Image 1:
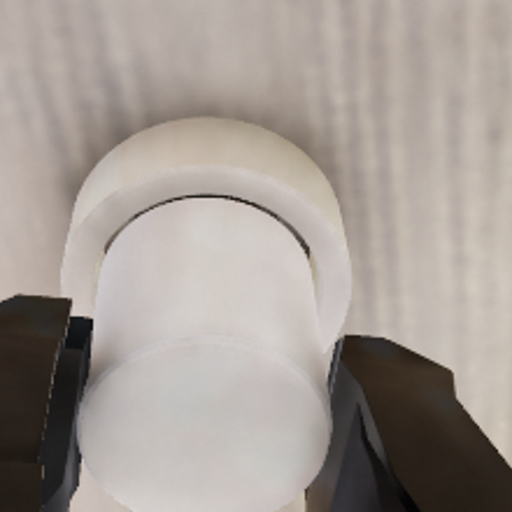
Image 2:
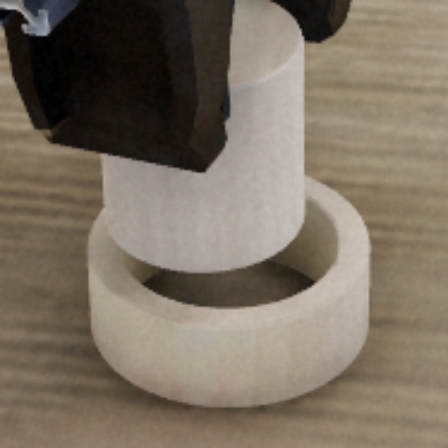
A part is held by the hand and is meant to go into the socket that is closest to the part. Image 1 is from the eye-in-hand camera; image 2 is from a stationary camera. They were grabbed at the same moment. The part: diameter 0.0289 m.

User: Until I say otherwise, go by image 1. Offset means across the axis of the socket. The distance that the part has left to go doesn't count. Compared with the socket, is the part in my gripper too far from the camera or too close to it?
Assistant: It's too close to the camera.

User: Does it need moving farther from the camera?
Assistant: Yes.

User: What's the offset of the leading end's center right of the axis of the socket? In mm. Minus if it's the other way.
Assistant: -0.1

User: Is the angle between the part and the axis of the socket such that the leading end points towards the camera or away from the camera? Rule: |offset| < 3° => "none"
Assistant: none
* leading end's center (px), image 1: [206, 289]
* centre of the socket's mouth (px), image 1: [207, 294]
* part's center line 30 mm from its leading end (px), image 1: [205, 439]
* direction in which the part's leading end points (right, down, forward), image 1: [-0.03, -0.55, 0.83]
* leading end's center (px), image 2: [204, 214]
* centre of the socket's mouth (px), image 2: [228, 239]
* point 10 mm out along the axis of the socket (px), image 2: [228, 182]
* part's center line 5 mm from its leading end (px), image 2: [203, 185]
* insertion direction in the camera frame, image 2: [0.02, 0.85, 0.53]
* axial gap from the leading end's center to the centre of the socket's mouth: 3.8 mm
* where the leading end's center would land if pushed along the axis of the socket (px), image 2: [205, 235]
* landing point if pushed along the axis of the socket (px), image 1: [206, 274]

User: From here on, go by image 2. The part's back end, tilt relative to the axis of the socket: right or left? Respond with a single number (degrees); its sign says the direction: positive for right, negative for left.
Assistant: -1
